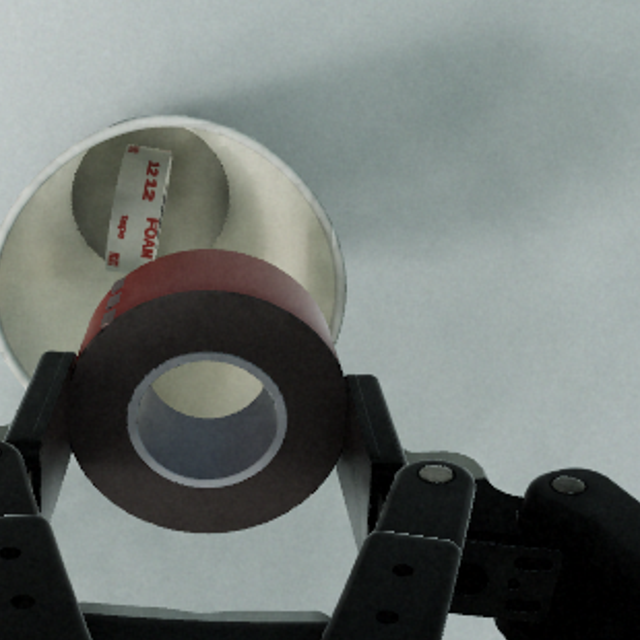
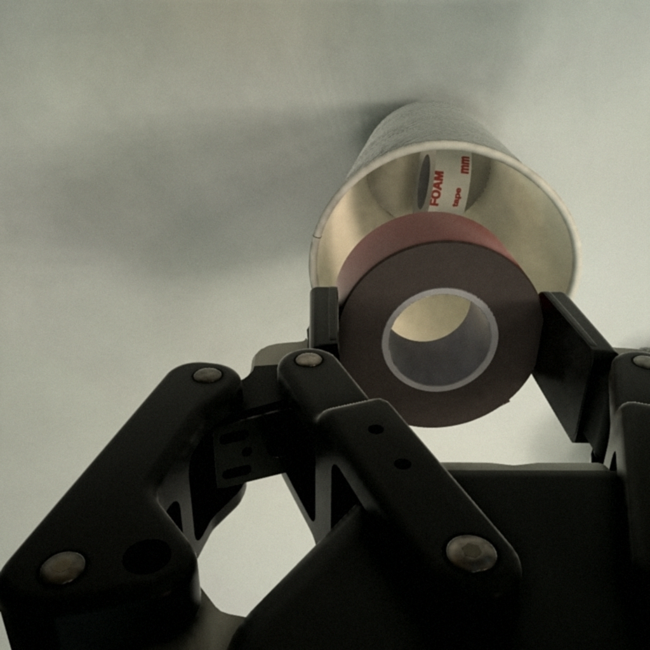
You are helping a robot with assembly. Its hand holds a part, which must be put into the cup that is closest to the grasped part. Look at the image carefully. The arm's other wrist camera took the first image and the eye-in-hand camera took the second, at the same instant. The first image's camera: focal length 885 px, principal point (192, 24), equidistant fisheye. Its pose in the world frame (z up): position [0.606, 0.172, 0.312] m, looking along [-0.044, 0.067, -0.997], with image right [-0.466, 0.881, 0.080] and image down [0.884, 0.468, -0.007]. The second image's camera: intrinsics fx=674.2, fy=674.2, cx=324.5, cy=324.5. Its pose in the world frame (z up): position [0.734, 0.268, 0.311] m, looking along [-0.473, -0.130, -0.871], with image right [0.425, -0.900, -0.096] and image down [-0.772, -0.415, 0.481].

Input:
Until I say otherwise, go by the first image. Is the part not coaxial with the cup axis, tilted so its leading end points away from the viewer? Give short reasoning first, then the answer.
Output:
Leading end at (206, 364)
20 mm back along its center line: (206, 408)
If it were straight, that would be at (217, 402)
The difference has a component of 3.2 px away from the viewer
At about 4.67 px/mm, that's 3.2 / 4.67 = 0.7 mm
Its back end leans asin(0.7 / 20) = 2° that way, so its leading end points toward the viewer
Answer: No
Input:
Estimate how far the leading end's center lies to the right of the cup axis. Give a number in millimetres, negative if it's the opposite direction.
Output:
5.0
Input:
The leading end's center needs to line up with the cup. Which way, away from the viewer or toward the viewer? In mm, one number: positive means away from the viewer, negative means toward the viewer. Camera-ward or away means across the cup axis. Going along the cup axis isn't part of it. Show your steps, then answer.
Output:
The first image: leading end at (206, 364), cup at (168, 296)
The second image: leading end at (426, 302), cup at (441, 274)
Let g be the gap along the axis, d the offset away from the first image's camera, and s the offset to the right in the first image
s ≈ 5.0 mm
In the first image it looks 16.0 mm out along the axis: 0.3 g + 0.95 d - 0.04 s = 16.0
In the second image it looks 7.3 mm out along the axis: 0.42 g - 0.91 d + 0.05 s = 7.3
Solving: g = 31.9 mm, d = 7.0 mm
Answer: -7.0
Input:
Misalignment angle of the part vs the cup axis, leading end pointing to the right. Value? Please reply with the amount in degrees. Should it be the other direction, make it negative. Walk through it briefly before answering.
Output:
Leading end at (206, 364)
20 mm back along its center line: (206, 408)
If it were straight, that would be at (217, 402)
The difference has a component of 12.0 px to the left
At about 5.32 px/mm, that's 12.0 / 5.32 = 2.3 mm
Its back end leans asin(2.3 / 20) = 7° that way, so its leading end points to the right
Answer: 7
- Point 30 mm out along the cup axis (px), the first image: (176, 337)
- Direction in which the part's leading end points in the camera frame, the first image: [0.02, -0.05, 1.00]
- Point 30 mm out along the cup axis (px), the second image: (447, 316)
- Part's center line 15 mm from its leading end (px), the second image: (434, 324)
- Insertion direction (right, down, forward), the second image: [0.10, -0.48, 0.87]
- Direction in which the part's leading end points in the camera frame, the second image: [0.00, -0.43, 0.90]
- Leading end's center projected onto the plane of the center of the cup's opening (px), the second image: (423, 257)
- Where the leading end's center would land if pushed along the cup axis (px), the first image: (194, 317)
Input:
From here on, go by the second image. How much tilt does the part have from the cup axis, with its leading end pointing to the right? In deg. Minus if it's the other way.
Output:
-6
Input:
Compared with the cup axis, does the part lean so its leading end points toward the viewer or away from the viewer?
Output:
Away
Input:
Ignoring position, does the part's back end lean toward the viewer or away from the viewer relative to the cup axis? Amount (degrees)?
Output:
3° toward
